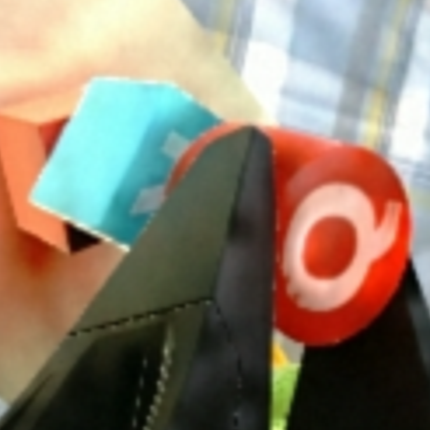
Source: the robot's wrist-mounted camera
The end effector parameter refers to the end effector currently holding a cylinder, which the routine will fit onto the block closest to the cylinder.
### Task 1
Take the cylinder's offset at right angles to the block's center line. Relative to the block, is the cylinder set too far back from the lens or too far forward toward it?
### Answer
Too far back from the lens, 4 mm.
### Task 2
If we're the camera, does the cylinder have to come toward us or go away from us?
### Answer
toward us
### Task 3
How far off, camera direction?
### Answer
4 mm too far from the camera.
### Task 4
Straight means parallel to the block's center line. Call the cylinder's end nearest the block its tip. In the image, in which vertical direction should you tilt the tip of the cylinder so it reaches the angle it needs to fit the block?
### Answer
Down
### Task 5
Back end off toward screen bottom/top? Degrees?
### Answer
Toward screen bottom, 3°
